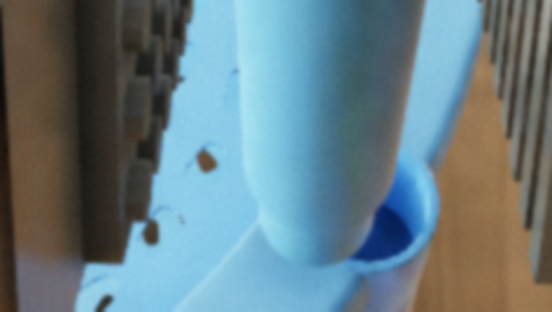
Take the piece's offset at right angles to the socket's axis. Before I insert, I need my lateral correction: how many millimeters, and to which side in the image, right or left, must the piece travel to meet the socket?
7.8 mm, right

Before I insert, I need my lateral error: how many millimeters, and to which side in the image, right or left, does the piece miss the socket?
7.8 mm, left

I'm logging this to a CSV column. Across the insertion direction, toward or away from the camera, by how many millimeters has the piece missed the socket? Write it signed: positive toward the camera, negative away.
6.0

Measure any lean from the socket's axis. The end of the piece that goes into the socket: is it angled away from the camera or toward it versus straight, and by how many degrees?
Toward the camera, 3°

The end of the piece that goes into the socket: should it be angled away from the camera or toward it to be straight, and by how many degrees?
Away from the camera, 3°

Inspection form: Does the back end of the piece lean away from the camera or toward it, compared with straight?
The back end leans 3° away from the camera.
